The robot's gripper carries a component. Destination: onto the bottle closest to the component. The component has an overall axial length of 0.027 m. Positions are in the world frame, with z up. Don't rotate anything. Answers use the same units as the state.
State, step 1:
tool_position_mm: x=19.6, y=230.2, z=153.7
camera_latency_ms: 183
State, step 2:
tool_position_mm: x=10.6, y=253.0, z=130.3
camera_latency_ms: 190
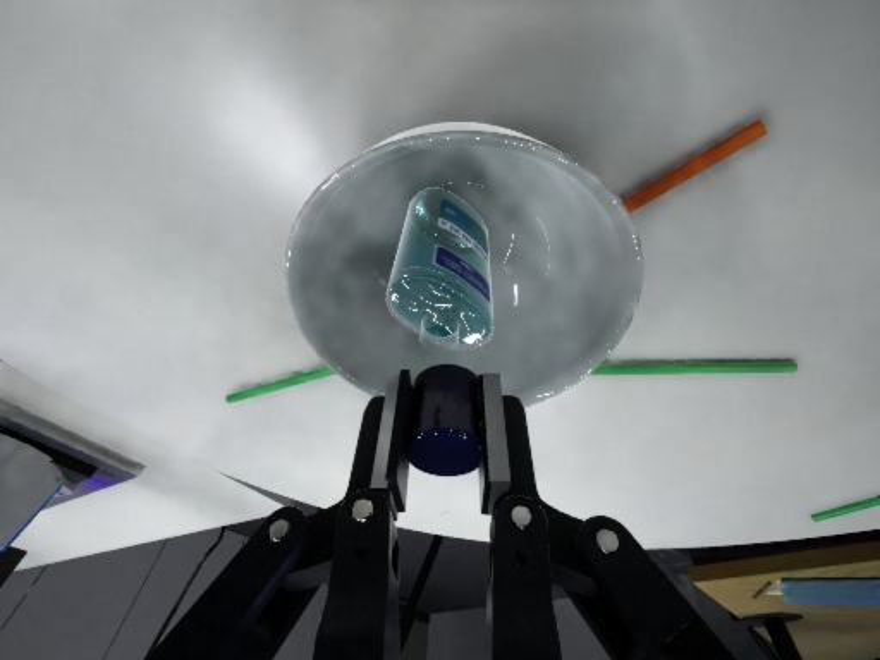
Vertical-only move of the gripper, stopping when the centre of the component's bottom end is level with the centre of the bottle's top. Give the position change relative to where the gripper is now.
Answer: x=0.0, y=0.0, z=-32.2

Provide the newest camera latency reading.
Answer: 190 ms

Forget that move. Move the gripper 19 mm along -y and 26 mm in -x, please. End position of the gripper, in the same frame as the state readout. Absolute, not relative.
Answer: x=-15.4, y=234.0, z=130.3
